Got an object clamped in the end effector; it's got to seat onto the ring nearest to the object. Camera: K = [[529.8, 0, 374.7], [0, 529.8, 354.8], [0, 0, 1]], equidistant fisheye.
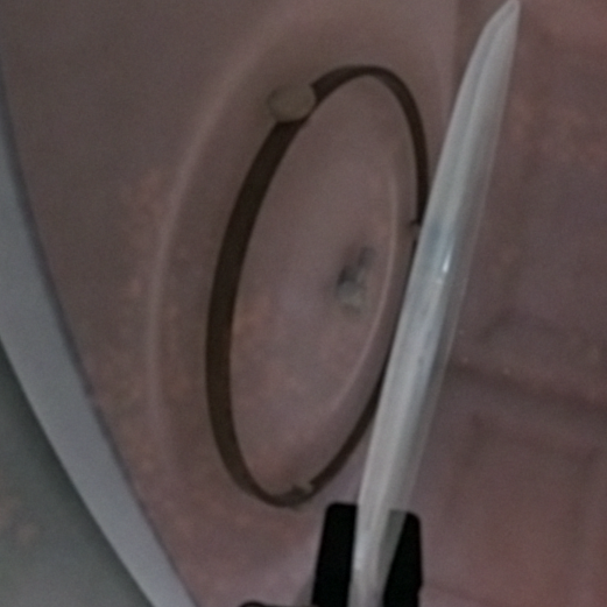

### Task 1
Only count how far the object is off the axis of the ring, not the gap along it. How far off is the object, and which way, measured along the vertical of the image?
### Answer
2.9 mm toward the bottom
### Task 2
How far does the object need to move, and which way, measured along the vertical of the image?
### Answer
2.9 mm toward the top
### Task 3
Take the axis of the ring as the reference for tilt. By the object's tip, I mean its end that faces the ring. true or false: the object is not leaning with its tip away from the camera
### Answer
true
